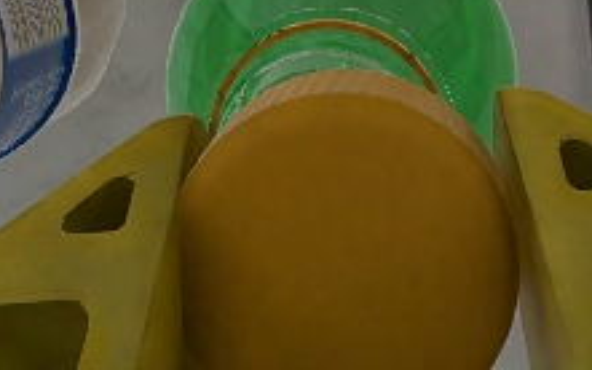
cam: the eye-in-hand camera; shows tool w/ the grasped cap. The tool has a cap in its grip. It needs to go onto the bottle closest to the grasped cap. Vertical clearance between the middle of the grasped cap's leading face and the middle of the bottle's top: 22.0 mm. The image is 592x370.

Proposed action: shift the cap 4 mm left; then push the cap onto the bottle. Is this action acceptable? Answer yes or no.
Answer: Yes. It's already straight, so go ahead.
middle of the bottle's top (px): (322, 163)
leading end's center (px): (347, 230)
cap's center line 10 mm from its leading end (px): (341, 265)
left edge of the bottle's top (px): (211, 163)
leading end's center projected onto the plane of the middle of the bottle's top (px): (354, 171)
